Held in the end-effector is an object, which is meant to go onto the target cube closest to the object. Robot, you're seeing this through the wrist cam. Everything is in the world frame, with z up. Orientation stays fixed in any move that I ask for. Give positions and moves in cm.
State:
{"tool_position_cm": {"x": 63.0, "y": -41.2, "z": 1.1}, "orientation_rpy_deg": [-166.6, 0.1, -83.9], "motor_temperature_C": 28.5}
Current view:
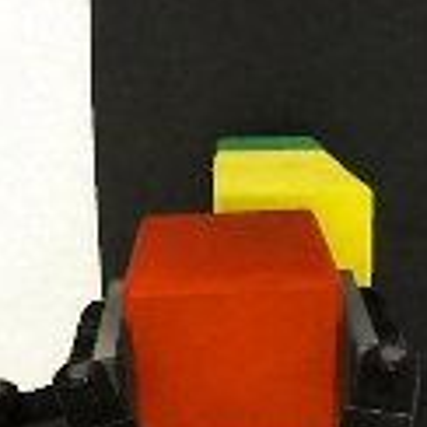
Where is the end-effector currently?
{"x": 63.0, "y": -41.2, "z": 1.1}
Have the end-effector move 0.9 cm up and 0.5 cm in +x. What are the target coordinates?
{"x": 63.5, "y": -41.2, "z": 2.0}
